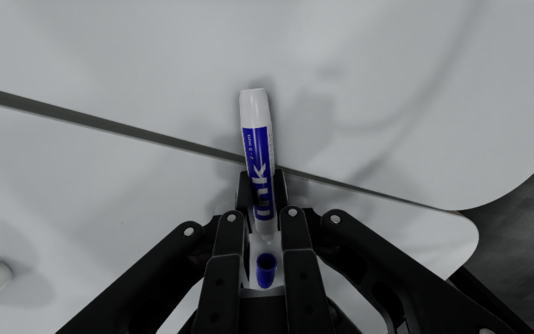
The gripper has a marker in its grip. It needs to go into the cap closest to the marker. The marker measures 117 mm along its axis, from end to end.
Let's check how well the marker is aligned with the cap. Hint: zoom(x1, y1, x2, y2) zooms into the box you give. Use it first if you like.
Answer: zoom(210, 200, 310, 300)
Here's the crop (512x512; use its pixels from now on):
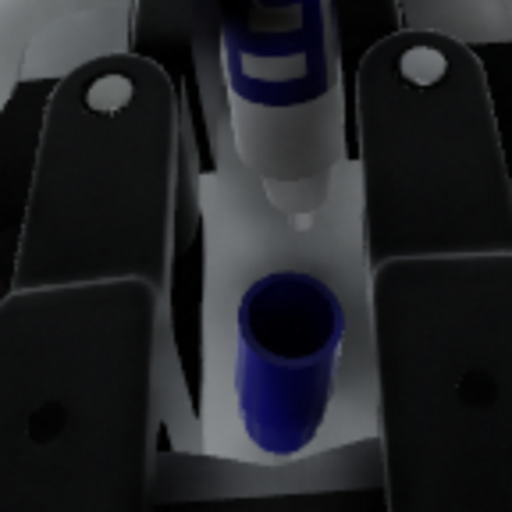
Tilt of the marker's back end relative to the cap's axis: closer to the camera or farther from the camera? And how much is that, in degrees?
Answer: 3° closer
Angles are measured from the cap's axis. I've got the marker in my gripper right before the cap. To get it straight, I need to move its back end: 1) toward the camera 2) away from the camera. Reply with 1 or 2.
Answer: 2
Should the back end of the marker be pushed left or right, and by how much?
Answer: Right, 9°
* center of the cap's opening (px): (291, 317)
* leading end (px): (301, 219)
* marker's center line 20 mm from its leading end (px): (292, 127)
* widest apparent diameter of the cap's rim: 87 px
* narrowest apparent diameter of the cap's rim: 77 px
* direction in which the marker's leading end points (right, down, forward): [0.08, 0.89, 0.45]
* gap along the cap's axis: 24 mm
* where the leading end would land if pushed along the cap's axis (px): (290, 318)
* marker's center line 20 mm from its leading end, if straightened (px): (312, 124)
